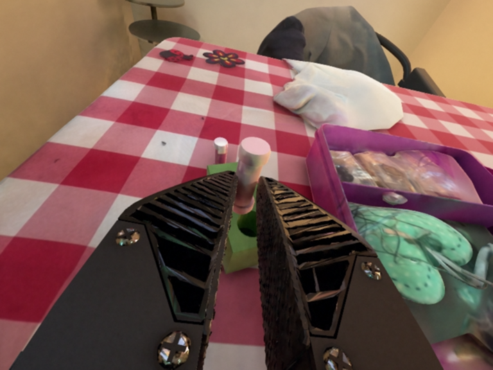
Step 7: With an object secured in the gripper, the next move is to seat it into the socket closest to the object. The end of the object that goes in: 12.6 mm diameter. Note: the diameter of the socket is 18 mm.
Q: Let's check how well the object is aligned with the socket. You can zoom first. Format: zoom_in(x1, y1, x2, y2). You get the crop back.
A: zoom_in(150, 130, 290, 270)
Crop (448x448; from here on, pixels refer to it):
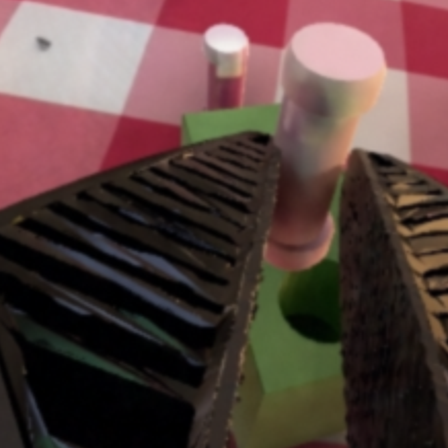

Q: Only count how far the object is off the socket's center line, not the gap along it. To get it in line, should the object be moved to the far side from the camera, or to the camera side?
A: To the far side from the camera, 3 mm.

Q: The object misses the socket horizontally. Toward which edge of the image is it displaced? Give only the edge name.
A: left

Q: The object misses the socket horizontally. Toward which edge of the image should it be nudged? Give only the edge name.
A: right

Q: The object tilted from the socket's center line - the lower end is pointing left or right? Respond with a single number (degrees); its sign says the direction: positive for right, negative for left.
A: +1

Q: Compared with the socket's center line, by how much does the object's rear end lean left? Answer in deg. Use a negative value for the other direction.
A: +1

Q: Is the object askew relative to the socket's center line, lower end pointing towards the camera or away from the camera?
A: towards

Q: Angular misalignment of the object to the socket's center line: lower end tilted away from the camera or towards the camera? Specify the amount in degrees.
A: towards, 3°
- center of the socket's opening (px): [325, 299]
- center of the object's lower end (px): [290, 242]
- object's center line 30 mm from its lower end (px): [325, 107]
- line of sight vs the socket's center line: 30°
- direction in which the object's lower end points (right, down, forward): [-0.17, 0.67, 0.73]
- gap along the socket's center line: 19 mm
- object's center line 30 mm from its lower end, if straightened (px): [326, 117]
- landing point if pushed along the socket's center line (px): [274, 297]
